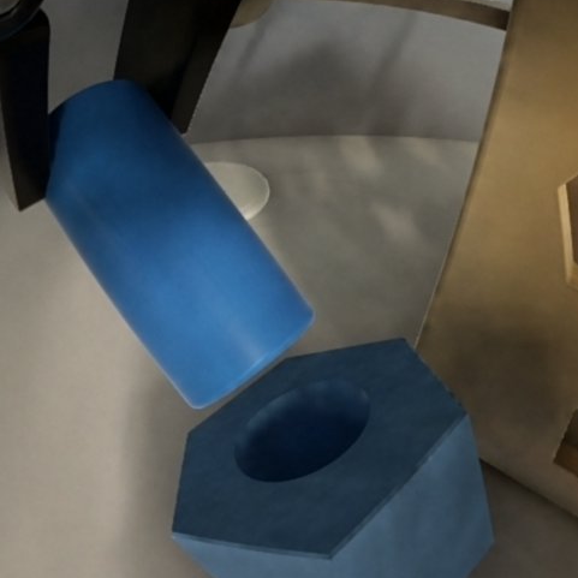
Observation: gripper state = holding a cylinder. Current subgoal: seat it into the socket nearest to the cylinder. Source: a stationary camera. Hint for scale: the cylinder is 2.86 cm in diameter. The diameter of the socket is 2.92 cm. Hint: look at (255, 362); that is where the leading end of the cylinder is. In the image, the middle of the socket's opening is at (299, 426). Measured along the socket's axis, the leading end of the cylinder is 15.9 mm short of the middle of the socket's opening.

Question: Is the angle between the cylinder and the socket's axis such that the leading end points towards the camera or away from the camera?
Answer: Towards
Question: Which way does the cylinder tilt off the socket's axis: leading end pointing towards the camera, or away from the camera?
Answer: Towards
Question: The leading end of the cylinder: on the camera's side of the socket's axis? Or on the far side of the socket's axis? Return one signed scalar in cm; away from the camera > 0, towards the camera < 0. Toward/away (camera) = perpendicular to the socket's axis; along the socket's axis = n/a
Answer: 0.17
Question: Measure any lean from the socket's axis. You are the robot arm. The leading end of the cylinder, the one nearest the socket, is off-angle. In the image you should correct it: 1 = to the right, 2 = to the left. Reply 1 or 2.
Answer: 2
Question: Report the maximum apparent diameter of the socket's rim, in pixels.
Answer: 148
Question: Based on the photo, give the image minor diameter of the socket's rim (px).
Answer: 83
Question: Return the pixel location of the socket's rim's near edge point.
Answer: (324, 467)
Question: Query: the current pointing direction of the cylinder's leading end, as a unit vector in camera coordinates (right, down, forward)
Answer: [0.59, 0.79, 0.16]
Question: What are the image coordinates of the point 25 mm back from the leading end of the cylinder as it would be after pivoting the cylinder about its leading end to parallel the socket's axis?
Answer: (190, 240)
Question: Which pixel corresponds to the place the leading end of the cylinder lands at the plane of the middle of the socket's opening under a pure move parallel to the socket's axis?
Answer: (290, 425)
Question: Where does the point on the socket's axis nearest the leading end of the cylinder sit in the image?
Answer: (264, 361)
